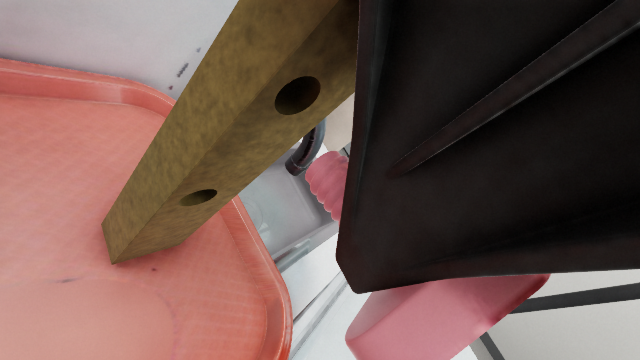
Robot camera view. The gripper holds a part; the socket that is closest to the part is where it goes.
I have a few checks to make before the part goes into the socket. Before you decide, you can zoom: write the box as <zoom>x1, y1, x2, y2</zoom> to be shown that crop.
<zoom>210, 0, 550, 340</zoom>
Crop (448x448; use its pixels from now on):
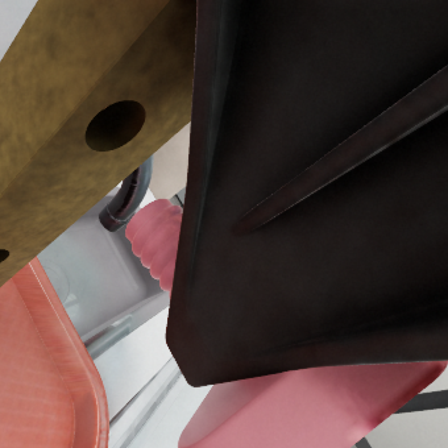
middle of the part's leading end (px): (145, 216)
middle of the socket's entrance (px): (116, 128)
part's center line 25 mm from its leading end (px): (207, 288)
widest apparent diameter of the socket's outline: 68 px
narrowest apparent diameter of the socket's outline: 41 px
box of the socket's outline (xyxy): [85, 100, 145, 151]
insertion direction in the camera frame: [-0.47, -0.86, 0.22]
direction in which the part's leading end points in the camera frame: [-0.60, -0.73, 0.33]
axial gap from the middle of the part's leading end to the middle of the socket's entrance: 24.7 mm
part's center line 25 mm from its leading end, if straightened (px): (191, 298)
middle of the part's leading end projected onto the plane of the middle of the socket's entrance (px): (106, 146)

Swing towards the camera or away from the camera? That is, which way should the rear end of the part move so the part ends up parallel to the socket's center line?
away

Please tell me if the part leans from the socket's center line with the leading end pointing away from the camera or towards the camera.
away

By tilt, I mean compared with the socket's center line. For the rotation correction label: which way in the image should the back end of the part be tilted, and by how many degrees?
Left, 11°

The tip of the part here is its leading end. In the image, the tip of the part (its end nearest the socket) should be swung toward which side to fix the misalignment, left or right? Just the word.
right

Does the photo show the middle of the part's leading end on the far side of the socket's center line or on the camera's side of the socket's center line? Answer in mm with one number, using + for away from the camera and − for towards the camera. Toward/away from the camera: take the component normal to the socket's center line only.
+5.0

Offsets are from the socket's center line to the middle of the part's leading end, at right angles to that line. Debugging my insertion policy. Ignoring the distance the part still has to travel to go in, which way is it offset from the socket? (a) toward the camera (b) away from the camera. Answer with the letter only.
b
